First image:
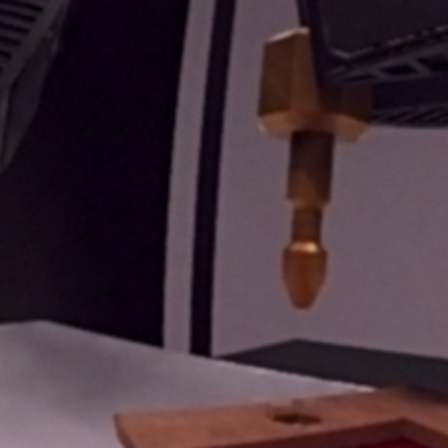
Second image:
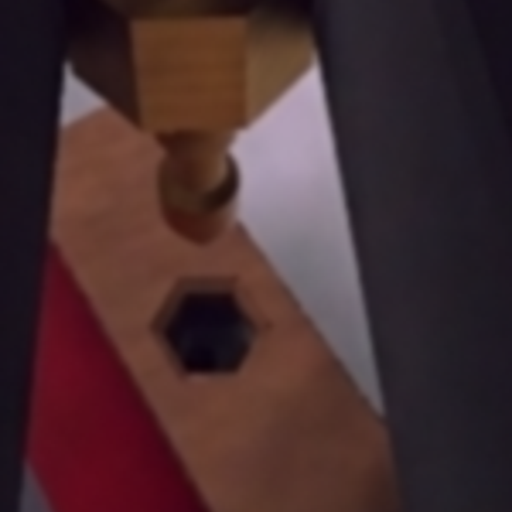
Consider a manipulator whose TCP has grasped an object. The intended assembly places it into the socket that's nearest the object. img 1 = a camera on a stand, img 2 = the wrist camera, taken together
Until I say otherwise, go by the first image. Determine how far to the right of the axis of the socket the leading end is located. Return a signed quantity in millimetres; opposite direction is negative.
-0.1
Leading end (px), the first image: x=301, y=308
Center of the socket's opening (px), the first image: x=297, y=414
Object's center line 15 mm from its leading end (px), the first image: x=308, y=196
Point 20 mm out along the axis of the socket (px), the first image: x=304, y=270
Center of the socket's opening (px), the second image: x=210, y=326
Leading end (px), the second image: x=201, y=231
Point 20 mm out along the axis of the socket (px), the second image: x=197, y=195
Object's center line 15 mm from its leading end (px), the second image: x=194, y=117
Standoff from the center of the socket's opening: 14.9 mm
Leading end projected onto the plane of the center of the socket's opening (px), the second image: x=210, y=325
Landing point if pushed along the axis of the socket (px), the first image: x=297, y=414
